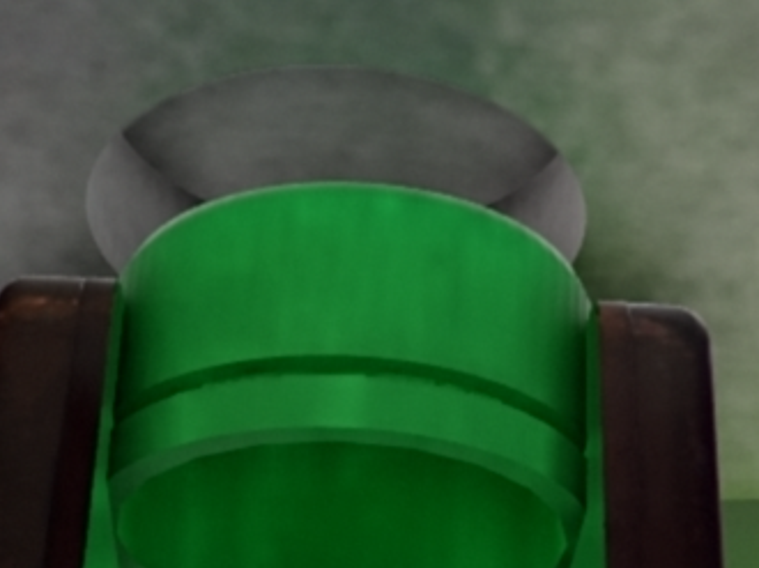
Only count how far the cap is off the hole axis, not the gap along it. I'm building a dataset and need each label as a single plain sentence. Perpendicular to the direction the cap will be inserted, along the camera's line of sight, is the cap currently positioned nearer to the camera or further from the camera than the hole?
It is positioned further from the camera.
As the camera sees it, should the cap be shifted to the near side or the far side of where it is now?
the near side
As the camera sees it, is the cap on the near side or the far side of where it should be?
the far side
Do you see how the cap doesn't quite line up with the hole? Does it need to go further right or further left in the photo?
It needs to go further left.
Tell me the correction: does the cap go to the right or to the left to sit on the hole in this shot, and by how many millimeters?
To the left, 1.3 millimeters
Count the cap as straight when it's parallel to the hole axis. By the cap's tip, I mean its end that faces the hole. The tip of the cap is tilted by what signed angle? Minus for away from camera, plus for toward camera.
+5°
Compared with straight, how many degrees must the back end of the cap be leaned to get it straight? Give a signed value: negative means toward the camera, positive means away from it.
-5°
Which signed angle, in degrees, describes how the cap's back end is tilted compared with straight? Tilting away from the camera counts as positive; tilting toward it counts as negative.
+5°
